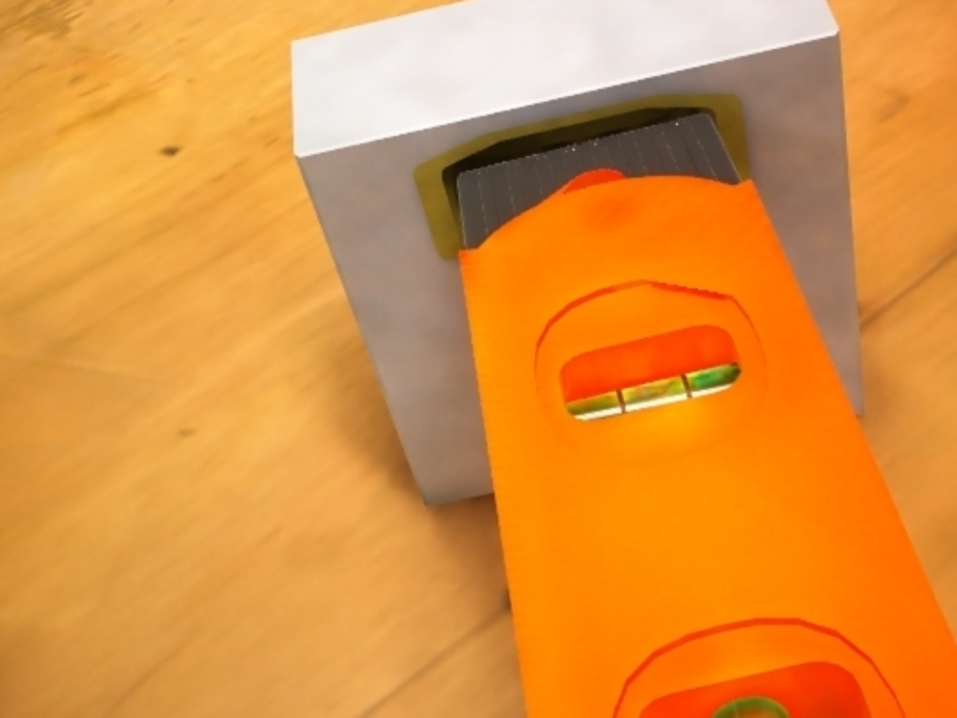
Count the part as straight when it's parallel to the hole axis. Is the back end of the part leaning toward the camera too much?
Yes
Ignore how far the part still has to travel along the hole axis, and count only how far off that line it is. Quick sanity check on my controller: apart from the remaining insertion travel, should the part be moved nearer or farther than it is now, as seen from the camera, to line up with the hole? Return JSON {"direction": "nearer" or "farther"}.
{"direction": "farther"}
